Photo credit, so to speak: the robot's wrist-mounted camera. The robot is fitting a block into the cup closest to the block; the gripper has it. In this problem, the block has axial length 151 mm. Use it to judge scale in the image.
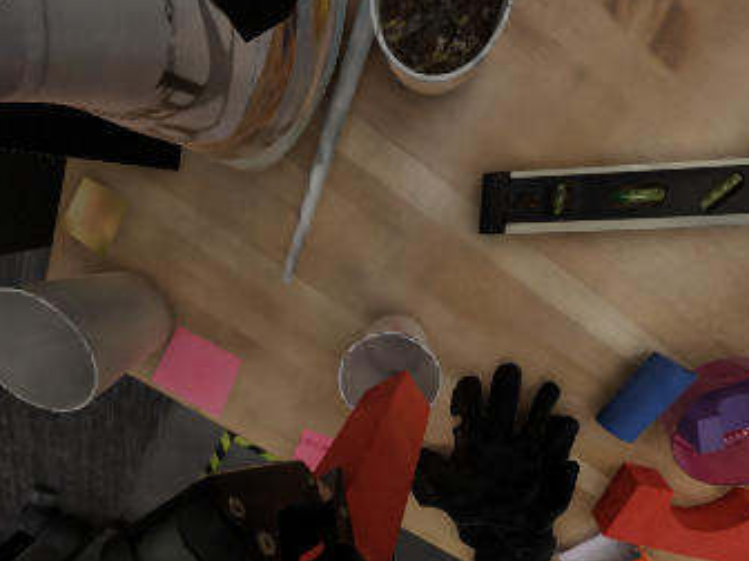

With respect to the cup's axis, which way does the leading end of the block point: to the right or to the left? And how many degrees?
8 deg right
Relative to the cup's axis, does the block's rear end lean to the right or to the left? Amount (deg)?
8 deg left
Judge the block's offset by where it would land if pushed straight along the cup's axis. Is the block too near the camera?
No
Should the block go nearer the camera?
Yes
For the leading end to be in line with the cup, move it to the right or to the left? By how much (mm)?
8.5 mm left
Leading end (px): [398, 399]
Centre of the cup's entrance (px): [389, 382]
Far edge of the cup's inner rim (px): [382, 424]
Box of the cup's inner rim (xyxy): [340, 335, 438, 423]
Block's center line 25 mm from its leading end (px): [391, 415]
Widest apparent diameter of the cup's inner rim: 98 px
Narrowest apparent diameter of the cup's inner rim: 88 px
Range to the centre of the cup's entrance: 29.9 cm
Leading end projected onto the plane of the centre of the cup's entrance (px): [399, 390]
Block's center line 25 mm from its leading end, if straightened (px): [395, 416]
